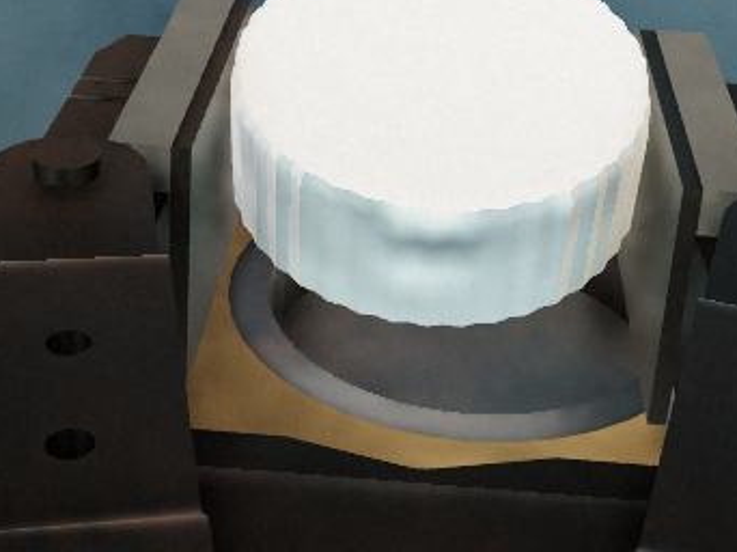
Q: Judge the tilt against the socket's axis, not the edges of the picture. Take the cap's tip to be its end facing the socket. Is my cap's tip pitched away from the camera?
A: Yes.
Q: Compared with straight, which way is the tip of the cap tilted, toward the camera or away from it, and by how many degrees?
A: Away from the camera, 16°
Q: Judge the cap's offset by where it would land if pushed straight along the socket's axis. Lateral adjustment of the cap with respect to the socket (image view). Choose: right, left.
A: Right
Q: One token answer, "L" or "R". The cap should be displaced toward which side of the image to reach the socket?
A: R
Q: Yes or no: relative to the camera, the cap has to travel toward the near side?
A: No
